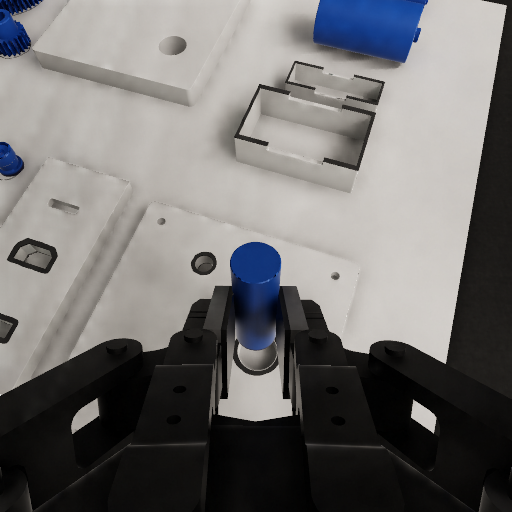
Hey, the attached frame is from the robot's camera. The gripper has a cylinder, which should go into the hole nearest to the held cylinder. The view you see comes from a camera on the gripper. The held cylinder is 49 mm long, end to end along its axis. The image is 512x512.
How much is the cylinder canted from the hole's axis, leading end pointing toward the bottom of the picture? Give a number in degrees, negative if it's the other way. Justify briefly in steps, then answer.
Leading end at (255, 332)
30 mm back along its center line: (255, 293)
If it were straight, that would be at (254, 307)
The difference has a component of 14.5 px toward the top of the picture
At about 2.77 px/mm, that's 14.5 / 2.77 = 5.2 mm
Its tail end leans asin(5.2 / 30) = 10° that way, so its leading end points toward the bottom of the picture
Answer: 10
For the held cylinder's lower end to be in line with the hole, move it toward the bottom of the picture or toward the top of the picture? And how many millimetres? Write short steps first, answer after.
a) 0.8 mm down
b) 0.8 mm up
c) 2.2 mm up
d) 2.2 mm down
Leading end at (255, 332), hole at (257, 350)
Gap along the axis ≈ 20.8 mm
Pushed straight in, it lands at (256, 345)
Its miss has a component of 5.0 px toward the top of the picture
Scale that way ≈ 2.26 px/mm
Offset = 5.0 / 2.26 = 2.2 mm
Answer: d
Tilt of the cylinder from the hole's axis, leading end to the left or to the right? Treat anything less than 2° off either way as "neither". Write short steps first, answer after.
Leading end at (255, 332)
30 mm back along its center line: (255, 293)
If it were straight, that would be at (254, 307)
The difference has a component of 1.1 px to the right
At about 2.93 px/mm, that's 1.1 / 2.93 = 0.4 mm
Its tail end leans asin(0.4 / 30) = 1° that way, so its leading end points to the left
Answer: neither
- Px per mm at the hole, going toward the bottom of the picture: 2.3
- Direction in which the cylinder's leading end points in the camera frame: [0.00, 0.58, 0.81]
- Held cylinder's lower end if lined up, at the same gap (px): (256, 337)
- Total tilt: 10°
